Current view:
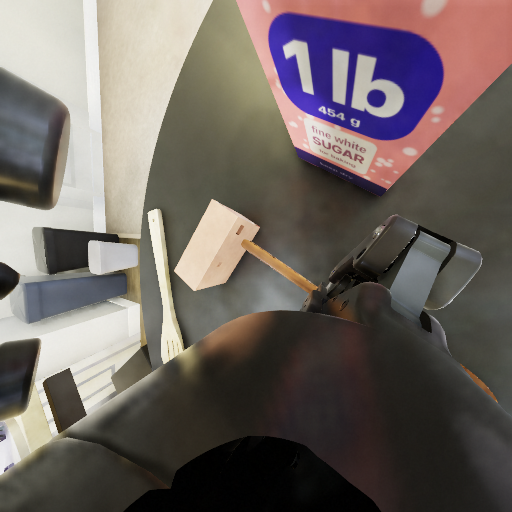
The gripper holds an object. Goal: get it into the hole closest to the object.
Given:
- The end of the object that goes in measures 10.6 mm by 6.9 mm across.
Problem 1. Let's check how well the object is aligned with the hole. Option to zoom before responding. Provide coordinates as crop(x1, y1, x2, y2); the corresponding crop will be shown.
crop(200, 190, 300, 290)
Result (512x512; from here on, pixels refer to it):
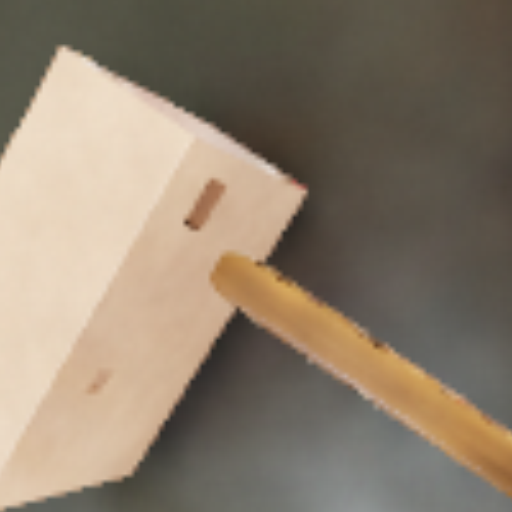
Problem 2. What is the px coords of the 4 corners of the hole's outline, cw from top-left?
(210, 176), (228, 184), (200, 231), (181, 226)
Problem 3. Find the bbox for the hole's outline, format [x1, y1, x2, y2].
[181, 176, 228, 231]
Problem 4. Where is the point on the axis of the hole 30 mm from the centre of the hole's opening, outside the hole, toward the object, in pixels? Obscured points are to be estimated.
(315, 283)
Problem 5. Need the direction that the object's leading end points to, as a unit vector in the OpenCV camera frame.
[-0.79, -0.56, 0.25]
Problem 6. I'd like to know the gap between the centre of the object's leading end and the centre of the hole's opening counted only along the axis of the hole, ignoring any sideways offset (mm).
9.8
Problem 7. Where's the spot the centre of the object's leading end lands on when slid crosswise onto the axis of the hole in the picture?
(240, 229)
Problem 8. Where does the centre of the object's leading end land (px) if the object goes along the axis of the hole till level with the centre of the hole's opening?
(186, 239)
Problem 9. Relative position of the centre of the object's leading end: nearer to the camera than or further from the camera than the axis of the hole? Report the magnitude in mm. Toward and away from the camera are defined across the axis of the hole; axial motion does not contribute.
Can't tell exactly from this view: probably between 5.0 mm nearer and 5.0 mm further. A closer look or another angle would help.
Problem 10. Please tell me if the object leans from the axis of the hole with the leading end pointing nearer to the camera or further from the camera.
nearer
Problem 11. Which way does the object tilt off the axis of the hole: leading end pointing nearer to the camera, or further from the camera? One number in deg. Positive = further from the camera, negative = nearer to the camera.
-4
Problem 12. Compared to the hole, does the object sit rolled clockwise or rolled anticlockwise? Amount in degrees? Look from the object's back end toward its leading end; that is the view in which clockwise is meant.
Hard to tell from this view: probably between 17 degrees clockwise and 30 degrees anticlockwise. I'd look again from closer, or from another side.
